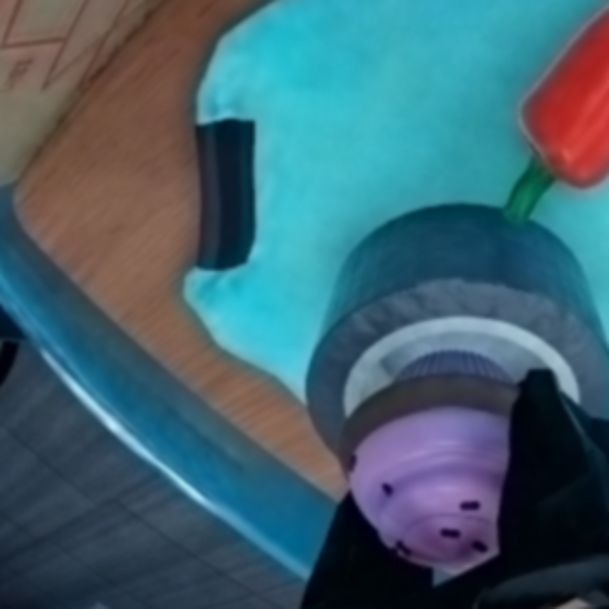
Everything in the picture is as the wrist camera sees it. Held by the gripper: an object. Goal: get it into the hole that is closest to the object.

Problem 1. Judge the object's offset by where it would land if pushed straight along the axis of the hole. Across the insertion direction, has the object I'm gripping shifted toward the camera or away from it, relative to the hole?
It has shifted toward the camera.
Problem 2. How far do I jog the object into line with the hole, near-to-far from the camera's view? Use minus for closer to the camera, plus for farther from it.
+7.9 mm
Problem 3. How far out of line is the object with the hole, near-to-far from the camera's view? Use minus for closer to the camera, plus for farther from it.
-7.9 mm
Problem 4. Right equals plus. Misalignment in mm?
-2.3 mm
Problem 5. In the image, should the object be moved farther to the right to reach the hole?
Yes
